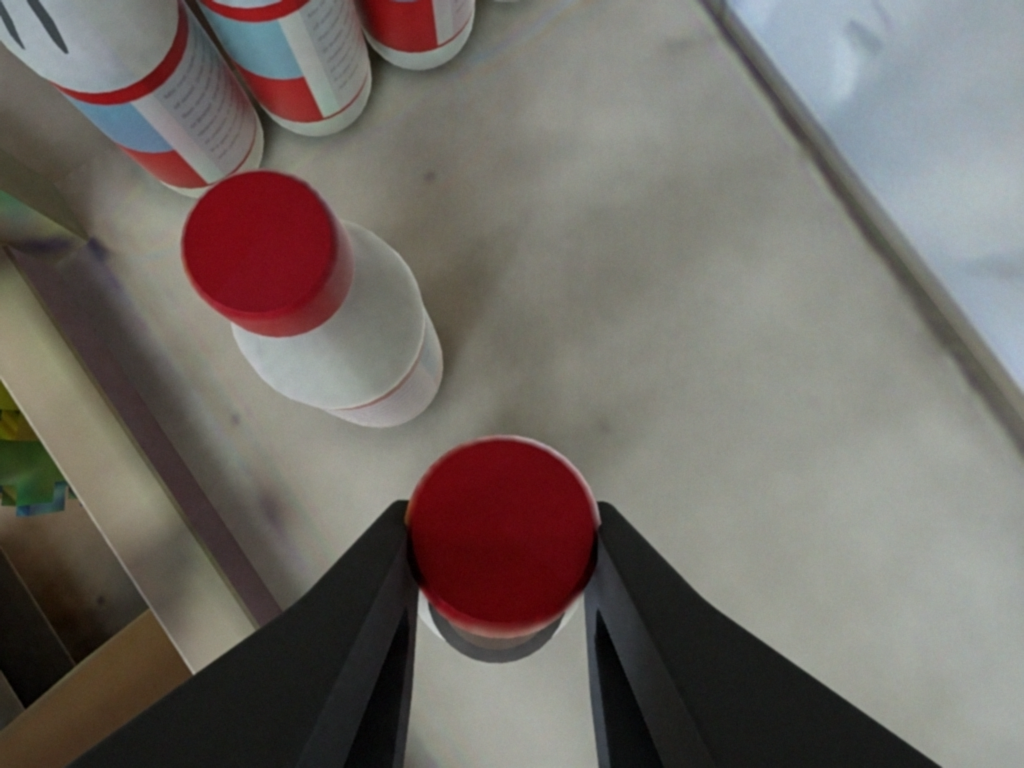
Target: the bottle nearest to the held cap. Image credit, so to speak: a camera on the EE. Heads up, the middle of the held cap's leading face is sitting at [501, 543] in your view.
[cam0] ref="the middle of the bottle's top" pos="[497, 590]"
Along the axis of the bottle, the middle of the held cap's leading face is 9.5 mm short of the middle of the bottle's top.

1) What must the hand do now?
Swing the held cap's back end 12° toward the bottom of the picture, pivoting on its leading end. Shift the held cap 0.5 mm left and 7.6 mm toward the bottom of the picture. Then push it straight on.
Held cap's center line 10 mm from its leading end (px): [502, 533]
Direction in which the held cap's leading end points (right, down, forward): [-0.02, 0.31, 0.95]
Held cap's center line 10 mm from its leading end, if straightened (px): [502, 549]
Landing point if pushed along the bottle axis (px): [501, 538]
